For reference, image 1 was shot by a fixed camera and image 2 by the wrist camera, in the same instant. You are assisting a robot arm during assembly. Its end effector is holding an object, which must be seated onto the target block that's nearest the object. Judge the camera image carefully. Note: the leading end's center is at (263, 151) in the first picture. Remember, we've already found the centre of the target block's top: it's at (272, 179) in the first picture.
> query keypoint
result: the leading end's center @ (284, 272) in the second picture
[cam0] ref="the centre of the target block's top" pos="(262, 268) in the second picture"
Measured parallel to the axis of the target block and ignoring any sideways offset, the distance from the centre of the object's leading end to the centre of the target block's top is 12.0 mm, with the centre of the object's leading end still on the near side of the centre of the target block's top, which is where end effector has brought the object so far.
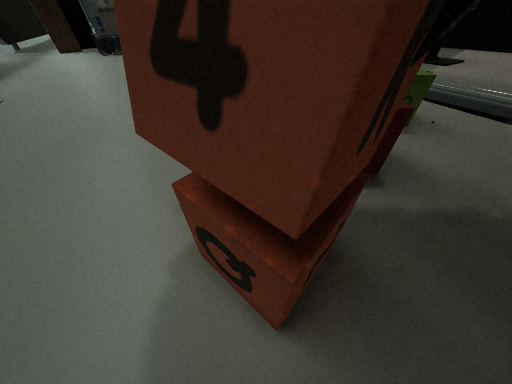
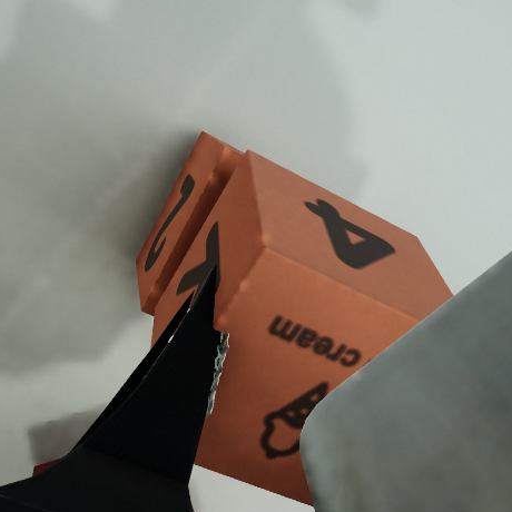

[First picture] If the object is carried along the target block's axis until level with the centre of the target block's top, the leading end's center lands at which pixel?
(262, 182)
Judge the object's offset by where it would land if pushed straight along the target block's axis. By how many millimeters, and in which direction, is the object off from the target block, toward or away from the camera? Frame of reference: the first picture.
1.8 mm toward the camera
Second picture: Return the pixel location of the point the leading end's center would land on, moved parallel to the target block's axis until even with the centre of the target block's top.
(273, 260)
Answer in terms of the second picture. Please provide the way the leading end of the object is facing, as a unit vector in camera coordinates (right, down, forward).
[-0.06, -0.48, 0.87]
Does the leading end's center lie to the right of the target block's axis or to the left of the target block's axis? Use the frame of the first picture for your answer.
left
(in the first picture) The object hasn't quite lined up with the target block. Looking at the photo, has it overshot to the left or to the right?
It has overshot to the left.
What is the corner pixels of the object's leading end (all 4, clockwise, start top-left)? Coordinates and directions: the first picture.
(134, 133), (254, 122), (367, 165), (295, 242)
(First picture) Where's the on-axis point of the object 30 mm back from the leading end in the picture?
(291, 15)
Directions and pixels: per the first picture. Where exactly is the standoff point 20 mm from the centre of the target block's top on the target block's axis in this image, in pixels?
(276, 122)
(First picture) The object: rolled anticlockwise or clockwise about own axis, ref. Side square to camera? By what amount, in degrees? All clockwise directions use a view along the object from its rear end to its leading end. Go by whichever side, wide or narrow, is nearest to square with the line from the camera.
clockwise, 34°
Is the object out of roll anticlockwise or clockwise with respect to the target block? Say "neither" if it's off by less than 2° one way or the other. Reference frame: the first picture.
neither
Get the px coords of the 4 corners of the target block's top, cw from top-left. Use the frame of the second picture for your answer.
(224, 145), (381, 227), (296, 378), (139, 311)
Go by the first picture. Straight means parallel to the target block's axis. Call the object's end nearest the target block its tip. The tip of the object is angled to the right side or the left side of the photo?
It is angled to the left side.
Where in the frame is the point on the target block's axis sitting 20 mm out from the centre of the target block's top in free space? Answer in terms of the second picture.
(280, 291)
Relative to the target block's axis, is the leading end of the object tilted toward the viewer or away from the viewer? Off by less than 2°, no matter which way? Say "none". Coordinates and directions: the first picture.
toward
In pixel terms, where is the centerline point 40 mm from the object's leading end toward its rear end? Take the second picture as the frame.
(304, 371)
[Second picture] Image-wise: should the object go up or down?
Down
